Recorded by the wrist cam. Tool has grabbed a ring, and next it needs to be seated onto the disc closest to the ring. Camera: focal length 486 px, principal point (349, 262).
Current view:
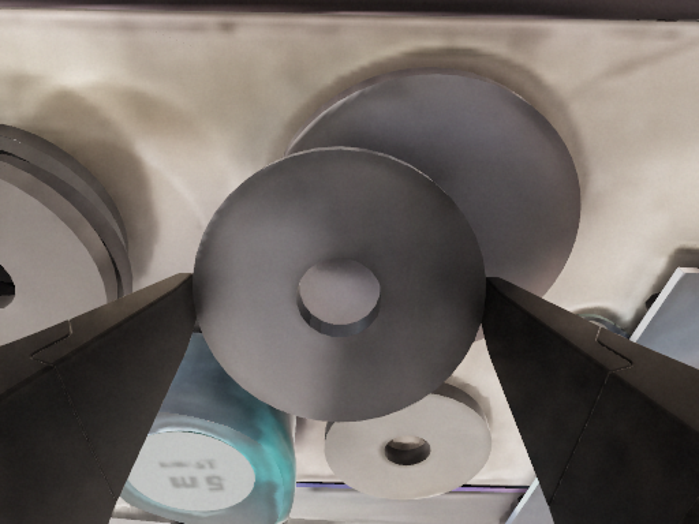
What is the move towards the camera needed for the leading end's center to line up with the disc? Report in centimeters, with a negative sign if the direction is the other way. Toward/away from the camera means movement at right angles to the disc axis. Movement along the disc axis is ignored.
-0.4
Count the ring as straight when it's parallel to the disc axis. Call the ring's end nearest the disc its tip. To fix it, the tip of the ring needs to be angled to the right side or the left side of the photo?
It needs to be angled to the right side.
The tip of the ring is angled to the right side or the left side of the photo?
It is angled to the left side.
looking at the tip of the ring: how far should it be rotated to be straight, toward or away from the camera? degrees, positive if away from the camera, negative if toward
-14°
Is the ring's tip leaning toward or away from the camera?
It's leaning away from the camera.
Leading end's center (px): (339, 287)
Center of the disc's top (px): (420, 237)
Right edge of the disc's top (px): (580, 222)
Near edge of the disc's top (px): (412, 74)
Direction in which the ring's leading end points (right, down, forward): [0.00, -0.31, 0.95]
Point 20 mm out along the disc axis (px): (428, 271)
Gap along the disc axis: 3.0 cm
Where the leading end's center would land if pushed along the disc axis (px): (342, 234)
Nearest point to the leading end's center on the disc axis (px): (432, 291)
